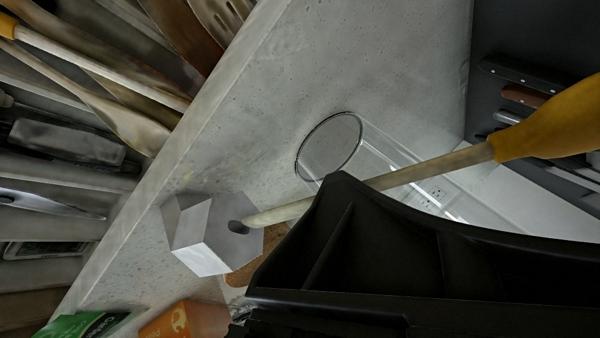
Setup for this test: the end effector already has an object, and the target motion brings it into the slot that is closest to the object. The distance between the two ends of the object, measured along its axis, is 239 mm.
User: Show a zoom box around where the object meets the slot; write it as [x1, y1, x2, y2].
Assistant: [200, 170, 320, 290]
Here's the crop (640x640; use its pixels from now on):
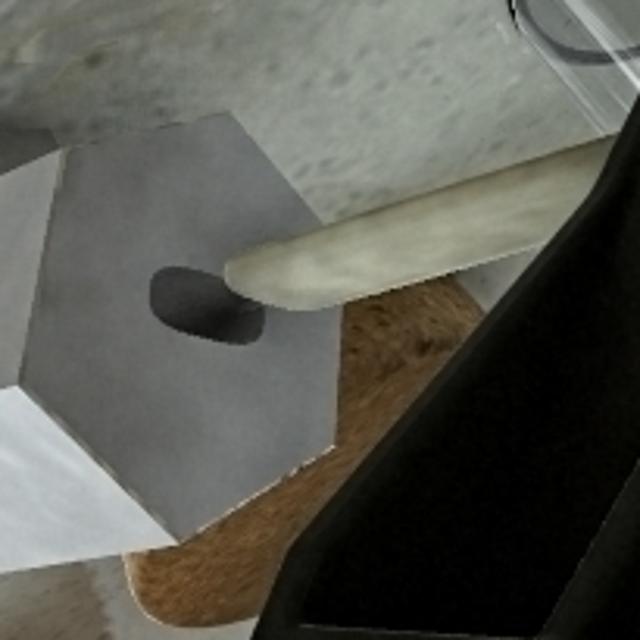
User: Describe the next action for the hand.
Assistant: It's lined up and straight, so push it straight in.
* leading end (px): (264, 286)
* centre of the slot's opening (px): (209, 306)
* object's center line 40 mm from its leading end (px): (479, 221)
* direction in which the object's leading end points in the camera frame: [-0.79, 0.33, 0.52]
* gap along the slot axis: 12.0 mm
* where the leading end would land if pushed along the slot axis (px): (207, 304)
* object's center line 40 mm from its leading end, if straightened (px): (483, 219)
